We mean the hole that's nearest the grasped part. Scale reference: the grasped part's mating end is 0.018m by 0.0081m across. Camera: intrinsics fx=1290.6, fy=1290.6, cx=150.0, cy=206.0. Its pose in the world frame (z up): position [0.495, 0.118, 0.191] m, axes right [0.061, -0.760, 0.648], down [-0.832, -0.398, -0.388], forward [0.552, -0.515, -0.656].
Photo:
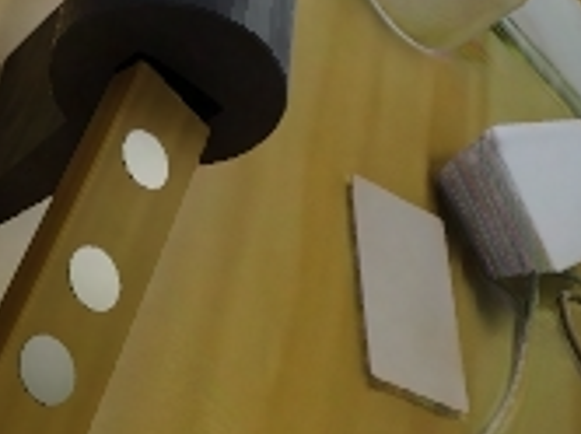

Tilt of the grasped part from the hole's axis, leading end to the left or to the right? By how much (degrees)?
11 deg right

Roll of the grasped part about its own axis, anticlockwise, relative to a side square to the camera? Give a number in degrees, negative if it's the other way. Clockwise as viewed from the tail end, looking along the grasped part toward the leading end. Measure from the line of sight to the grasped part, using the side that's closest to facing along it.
-29

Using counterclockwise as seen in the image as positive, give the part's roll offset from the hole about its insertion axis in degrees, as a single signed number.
-5

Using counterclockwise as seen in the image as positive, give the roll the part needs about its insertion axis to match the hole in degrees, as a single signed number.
5

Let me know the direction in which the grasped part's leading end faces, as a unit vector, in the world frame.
[0.96, -0.28, 0.05]

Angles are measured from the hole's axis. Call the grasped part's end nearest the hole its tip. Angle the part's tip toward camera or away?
toward

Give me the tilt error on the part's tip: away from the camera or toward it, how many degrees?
Away from the camera, 4°
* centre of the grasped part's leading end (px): (163, 102)
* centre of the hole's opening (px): (166, 91)
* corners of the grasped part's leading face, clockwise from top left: (111, 73), (144, 56), (213, 129), (181, 144)
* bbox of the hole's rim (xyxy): [104, 48, 227, 131]
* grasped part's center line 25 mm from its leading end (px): (115, 206)
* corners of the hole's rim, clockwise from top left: (104, 74), (140, 48), (227, 107), (190, 131)
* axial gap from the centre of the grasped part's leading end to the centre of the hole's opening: 2 mm
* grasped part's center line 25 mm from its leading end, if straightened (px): (143, 220)
